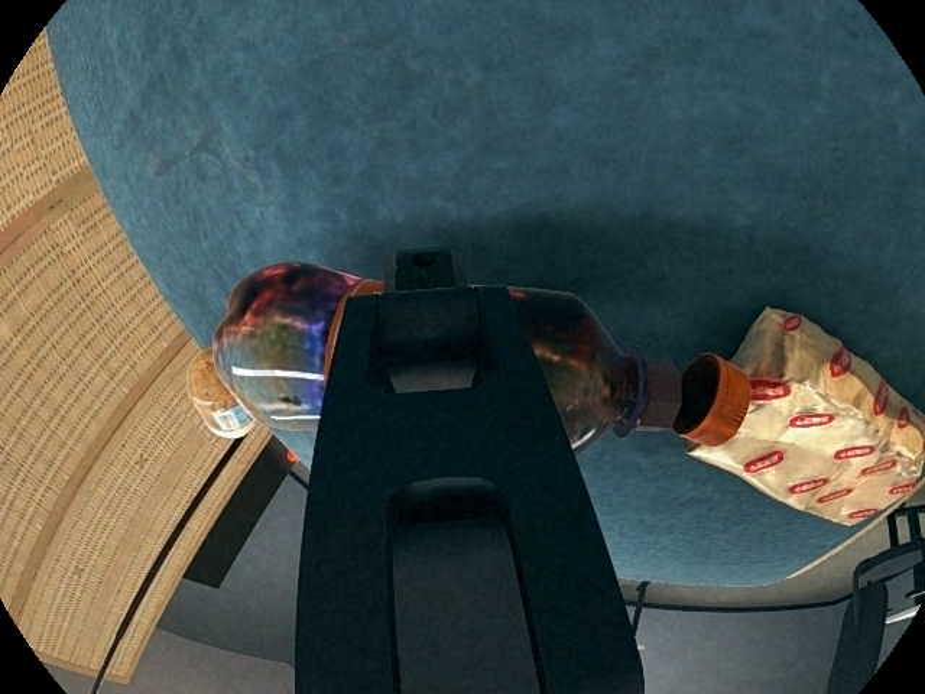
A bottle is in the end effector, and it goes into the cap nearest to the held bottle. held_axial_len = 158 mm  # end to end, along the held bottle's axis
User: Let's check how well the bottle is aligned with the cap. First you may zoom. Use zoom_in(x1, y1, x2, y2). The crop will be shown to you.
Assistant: zoom_in(460, 280, 750, 570)
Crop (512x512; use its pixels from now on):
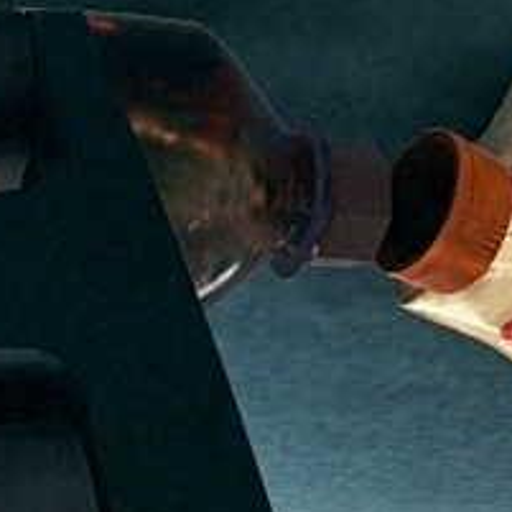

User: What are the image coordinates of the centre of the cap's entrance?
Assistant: [412, 199]

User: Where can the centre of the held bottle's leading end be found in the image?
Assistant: [362, 205]

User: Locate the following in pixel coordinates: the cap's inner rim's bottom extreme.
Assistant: [384, 262]

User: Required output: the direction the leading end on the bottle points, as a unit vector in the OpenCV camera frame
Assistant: [0.99, 0.13, -0.09]

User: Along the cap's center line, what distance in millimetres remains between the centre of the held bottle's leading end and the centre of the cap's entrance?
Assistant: 8 mm

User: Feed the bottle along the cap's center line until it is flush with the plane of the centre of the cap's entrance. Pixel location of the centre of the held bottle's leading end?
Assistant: [394, 220]

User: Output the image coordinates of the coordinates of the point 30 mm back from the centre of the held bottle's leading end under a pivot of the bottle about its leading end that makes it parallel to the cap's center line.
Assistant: [234, 149]

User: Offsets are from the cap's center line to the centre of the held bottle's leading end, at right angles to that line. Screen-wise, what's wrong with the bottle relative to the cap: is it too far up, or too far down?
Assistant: It's too far down on the screen.

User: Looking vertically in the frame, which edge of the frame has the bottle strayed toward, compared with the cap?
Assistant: The bottom edge

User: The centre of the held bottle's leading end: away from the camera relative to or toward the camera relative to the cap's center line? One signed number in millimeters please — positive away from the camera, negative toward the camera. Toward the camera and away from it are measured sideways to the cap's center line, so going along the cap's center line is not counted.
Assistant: 4

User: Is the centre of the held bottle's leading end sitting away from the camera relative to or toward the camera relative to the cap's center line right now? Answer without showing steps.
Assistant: away
